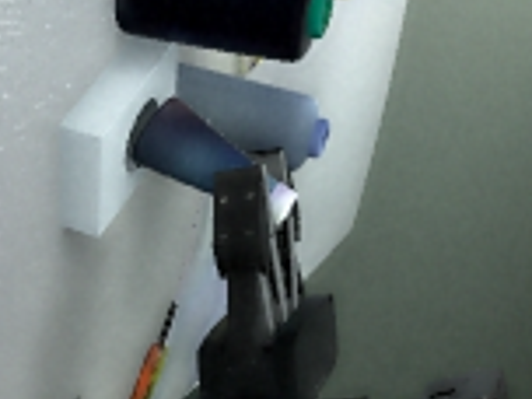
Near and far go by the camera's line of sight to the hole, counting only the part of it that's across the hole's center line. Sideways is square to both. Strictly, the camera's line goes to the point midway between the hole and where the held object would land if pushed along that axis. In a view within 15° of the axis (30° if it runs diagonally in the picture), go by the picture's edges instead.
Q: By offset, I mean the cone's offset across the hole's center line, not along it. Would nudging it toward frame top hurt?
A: Yes
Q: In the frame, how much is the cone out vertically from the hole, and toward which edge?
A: 6 mm, toward the top edge
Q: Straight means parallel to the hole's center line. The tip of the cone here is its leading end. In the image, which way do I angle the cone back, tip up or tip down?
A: Tip down
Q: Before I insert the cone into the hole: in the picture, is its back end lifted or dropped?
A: Dropped
